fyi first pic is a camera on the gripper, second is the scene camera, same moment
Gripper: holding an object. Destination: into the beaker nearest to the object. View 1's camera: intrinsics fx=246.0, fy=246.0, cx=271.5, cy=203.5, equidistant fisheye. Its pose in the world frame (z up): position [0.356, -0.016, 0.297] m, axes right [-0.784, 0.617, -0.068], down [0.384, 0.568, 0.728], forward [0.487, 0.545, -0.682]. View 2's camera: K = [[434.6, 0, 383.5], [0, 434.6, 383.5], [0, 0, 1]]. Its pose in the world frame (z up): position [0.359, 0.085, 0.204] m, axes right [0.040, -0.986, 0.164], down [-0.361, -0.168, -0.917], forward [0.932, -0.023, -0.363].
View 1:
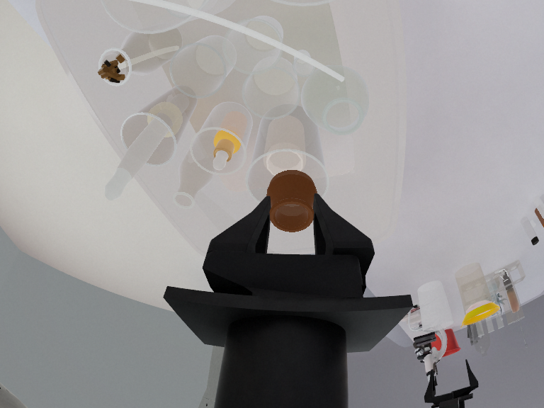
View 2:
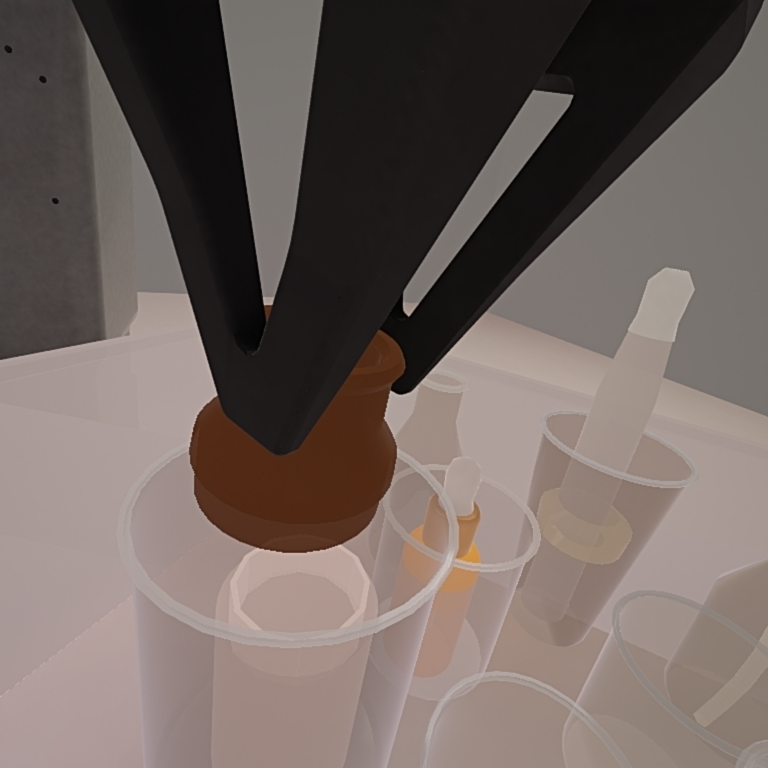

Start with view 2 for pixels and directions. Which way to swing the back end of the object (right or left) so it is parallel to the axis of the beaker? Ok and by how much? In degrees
left, 4 degrees
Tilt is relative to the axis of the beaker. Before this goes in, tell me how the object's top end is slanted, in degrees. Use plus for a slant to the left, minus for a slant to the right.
-4°
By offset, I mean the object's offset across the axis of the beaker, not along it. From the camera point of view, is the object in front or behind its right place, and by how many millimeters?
In front, 3.0 mm
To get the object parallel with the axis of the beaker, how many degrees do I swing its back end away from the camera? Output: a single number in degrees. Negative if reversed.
4
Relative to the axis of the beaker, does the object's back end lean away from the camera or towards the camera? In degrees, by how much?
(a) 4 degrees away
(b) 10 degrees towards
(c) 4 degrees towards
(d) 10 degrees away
c
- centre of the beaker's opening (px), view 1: (287,184)
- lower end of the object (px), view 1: (291,189)
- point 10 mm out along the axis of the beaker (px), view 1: (286,193)
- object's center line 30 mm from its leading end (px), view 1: (291,214)
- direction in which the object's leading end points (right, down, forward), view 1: [0.07, -0.66, 0.75]
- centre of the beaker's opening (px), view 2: (302,494)
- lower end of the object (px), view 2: (291,481)
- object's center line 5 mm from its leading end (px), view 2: (295,462)
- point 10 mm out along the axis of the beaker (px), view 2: (307,457)
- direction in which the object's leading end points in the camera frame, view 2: [-0.24, 0.88, 0.42]
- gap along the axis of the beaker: 5.6 mm
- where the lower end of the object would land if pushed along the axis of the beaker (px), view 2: (289,502)
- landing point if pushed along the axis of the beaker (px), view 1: (292,184)
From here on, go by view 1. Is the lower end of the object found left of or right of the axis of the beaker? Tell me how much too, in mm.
right, 4.1 mm
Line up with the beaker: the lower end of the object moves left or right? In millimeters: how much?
left, 4.1 mm
